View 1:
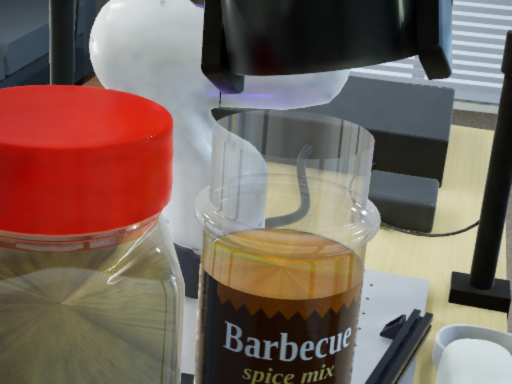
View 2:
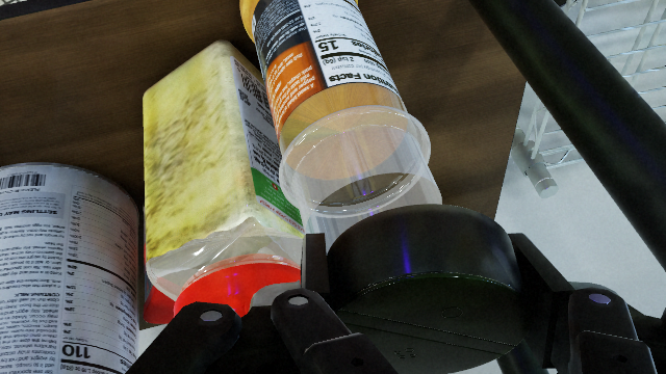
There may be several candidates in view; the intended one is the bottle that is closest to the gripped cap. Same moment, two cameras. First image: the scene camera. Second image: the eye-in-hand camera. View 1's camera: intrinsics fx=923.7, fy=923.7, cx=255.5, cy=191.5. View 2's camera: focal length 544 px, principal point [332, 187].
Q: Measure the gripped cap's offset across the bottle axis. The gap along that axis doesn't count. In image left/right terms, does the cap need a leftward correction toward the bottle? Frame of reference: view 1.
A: Yes
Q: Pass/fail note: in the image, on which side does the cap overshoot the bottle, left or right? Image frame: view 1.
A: Right
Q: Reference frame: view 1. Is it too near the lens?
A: No
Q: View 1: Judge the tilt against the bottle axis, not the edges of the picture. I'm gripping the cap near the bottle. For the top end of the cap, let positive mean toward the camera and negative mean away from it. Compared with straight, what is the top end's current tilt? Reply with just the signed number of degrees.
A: -6
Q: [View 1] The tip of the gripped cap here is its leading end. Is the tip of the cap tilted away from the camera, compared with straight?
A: No
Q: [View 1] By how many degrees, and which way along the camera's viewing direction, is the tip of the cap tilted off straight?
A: 6° toward the camera
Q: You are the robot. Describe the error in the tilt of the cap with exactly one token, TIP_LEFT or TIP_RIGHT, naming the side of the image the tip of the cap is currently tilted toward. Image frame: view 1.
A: TIP_RIGHT
